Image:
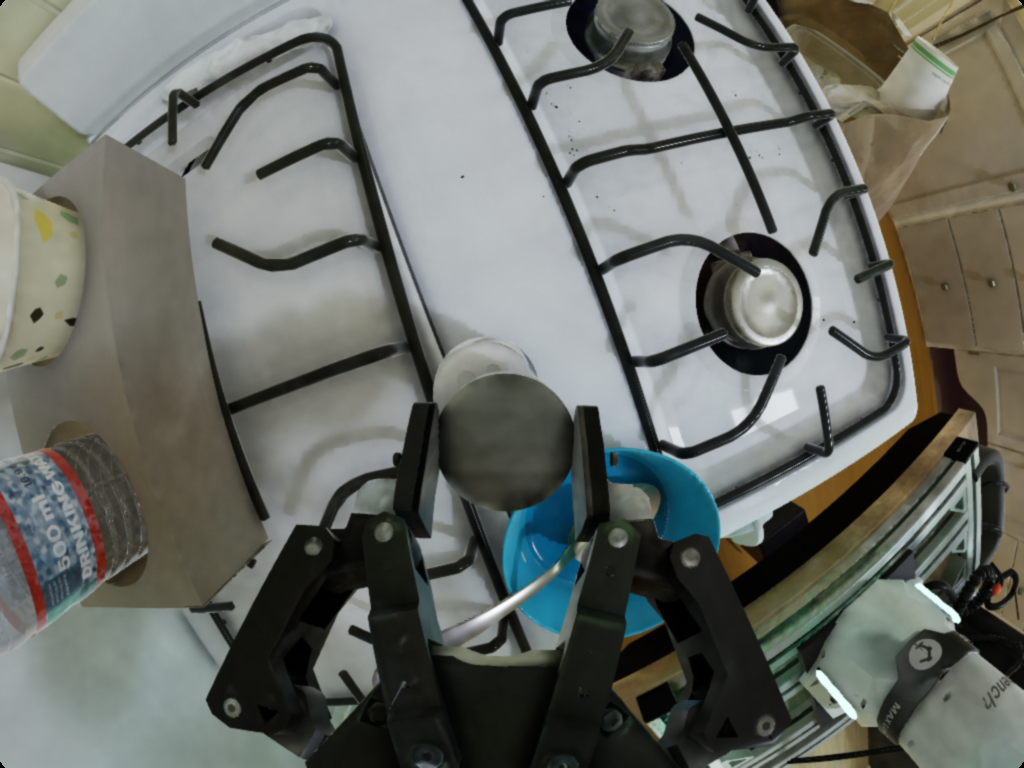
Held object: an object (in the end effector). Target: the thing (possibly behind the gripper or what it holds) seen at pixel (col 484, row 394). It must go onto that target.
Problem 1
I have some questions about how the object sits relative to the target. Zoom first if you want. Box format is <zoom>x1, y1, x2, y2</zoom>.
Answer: <zoom>350, 250, 660, 560</zoom>
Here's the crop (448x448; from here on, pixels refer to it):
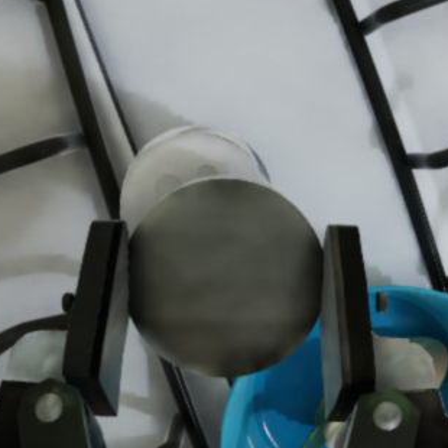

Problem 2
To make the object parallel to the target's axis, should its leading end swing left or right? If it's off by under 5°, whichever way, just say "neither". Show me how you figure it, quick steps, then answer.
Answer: Leading end at [224, 269]
10 mm back along its center line: [224, 278]
If it were straight, that would be at [224, 279]
The difference has a component of 0.1 px left
At about 4.52 px/mm, that's 0.1 / 4.52 = 0.0 mm
Its tail end leans asin(0.0 / 10) = 0° that way
So: neither

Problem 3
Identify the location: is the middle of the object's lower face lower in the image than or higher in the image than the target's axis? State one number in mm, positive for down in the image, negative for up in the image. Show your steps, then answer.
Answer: Leading end at [224, 269], target at [194, 209]
Gap along the axis ≈ 14.3 mm
Pushed straight on, it lands at [224, 257]
Its miss has a component of 48.0 px down in the image
Scale that way ≈ 3.83 px/mm
Offset = 48.0 / 3.83 = 12.5 mm
So: +12.5

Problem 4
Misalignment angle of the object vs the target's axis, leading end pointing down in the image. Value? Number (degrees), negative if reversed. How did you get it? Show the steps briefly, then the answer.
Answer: Leading end at [224, 269]
10 mm back along its center line: [224, 278]
If it were straight, that would be at [224, 279]
The difference has a component of 0.6 px up in the image
At about 4.38 px/mm, that's 0.6 / 4.38 = 0.1 mm
Its tail end leans asin(0.1 / 10) = 1° that way, so its leading end points down in the image
So: +1

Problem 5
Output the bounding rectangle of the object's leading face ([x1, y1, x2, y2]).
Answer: [130, 174, 318, 358]

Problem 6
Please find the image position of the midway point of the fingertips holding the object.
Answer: [225, 239]

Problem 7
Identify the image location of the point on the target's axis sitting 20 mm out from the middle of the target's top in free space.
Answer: [189, 220]

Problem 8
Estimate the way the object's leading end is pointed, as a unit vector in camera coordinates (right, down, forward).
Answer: [-0.01, -0.09, 1.00]
